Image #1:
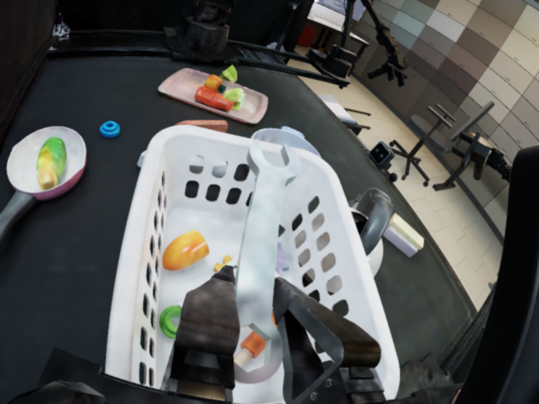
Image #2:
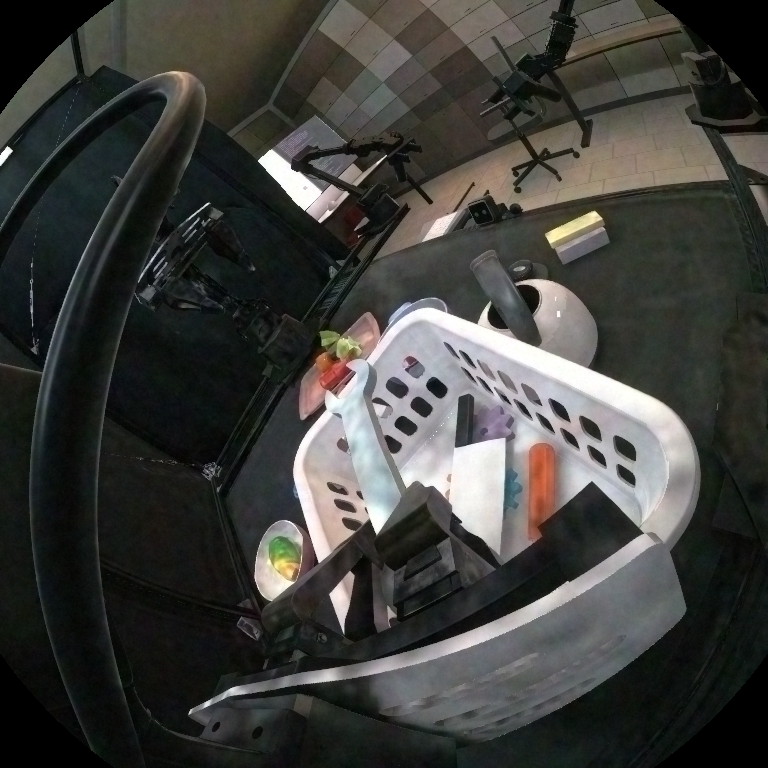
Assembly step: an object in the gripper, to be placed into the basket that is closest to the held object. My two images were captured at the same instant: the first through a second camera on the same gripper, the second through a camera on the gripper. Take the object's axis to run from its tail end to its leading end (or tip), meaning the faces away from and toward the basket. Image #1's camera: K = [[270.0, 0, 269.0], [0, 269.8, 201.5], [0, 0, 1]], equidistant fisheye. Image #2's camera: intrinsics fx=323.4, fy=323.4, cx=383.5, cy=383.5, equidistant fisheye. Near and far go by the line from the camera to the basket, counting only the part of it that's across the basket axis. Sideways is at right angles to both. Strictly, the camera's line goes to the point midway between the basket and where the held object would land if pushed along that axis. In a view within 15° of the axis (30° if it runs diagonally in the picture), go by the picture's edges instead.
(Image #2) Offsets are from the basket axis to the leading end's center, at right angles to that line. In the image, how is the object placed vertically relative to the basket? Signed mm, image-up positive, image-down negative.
-8 mm

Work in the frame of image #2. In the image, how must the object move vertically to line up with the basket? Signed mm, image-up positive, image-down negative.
+8 mm

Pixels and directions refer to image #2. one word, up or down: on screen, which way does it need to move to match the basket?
up

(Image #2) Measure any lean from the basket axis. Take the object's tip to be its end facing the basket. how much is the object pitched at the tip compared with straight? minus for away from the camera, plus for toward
-4°

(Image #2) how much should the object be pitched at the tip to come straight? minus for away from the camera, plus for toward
+4°

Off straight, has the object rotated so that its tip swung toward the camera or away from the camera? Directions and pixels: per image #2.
Away from the camera
